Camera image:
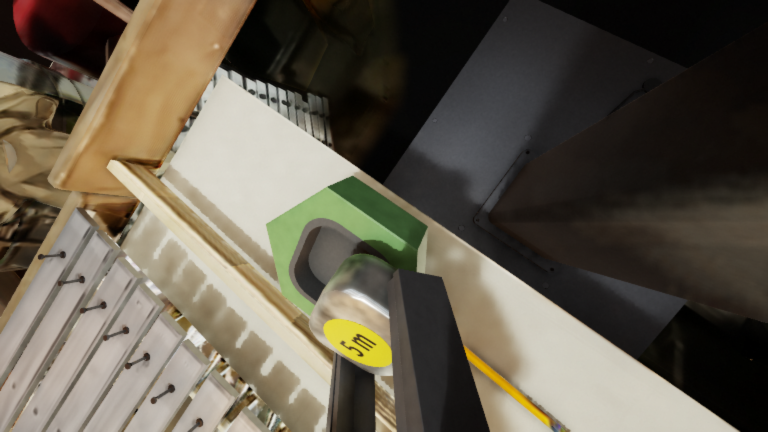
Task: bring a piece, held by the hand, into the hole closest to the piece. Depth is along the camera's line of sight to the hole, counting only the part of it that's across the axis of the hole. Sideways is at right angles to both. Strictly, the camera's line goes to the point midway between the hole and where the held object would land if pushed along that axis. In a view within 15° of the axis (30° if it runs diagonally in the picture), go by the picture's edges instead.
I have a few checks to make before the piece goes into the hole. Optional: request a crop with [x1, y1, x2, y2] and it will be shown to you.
[250, 60, 590, 400]
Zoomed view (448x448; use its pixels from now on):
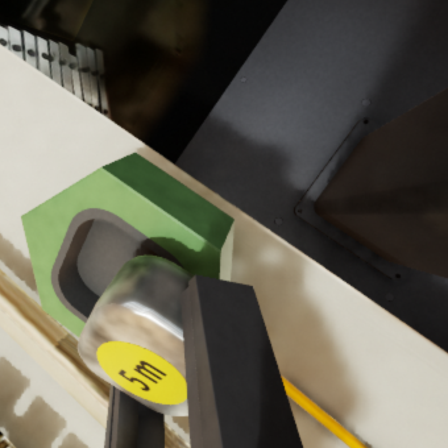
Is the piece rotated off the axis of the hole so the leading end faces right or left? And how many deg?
left, 6°
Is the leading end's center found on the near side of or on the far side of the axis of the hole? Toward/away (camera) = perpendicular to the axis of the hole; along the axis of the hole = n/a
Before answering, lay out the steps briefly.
Leading end at (170, 312), hole at (113, 286)
Gap along the axis ≈ 9.0 mm
Pushed straight in, it lands at (177, 299)
Its miss has a component of 28.0 px to the near side
Scale that way ≈ 1.49 px/mm
Offset = 28.0 / 1.49 = 18.8 mm
So: near side
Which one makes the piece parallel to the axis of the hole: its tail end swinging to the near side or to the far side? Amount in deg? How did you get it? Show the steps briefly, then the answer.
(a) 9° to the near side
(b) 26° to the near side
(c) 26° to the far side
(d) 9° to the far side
Leading end at (170, 312)
20 mm back along its center line: (152, 353)
If it were straight, that would be at (151, 347)
The difference has a component of 5.1 px to the far side
At about 1.7 px/mm, that's 5.1 / 1.7 = 3.0 mm
Its tail end leans asin(3.0 / 20) = 9° that way, so its leading end points to the near side
So: a
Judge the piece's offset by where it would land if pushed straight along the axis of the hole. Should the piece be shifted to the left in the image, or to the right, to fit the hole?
It should be shifted to the left.
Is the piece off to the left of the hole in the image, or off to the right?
It's off to the right.
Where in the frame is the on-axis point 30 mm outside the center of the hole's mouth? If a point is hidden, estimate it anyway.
(75, 328)
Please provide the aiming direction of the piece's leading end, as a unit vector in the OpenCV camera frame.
[0.33, -0.52, 0.79]
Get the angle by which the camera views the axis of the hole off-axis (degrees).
49°
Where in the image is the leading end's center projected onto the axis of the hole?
(103, 297)
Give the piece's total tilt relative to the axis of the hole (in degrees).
10°
